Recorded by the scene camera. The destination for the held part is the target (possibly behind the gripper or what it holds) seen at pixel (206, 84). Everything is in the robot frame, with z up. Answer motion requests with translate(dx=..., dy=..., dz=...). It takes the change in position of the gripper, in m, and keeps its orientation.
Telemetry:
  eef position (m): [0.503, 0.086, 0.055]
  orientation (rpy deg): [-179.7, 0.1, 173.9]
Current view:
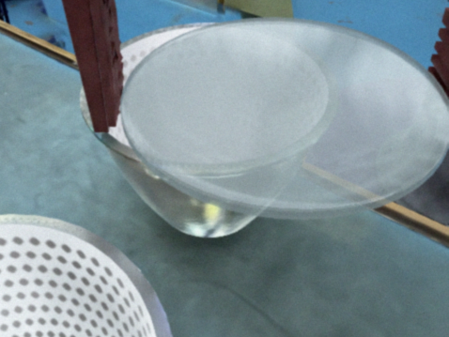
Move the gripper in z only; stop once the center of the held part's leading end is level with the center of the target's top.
translate(dx=0.000, dy=0.000, dz=-0.005)
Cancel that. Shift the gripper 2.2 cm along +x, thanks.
translate(dx=0.022, dy=0.000, dz=0.000)
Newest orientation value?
[-179.7, 0.1, 173.9]
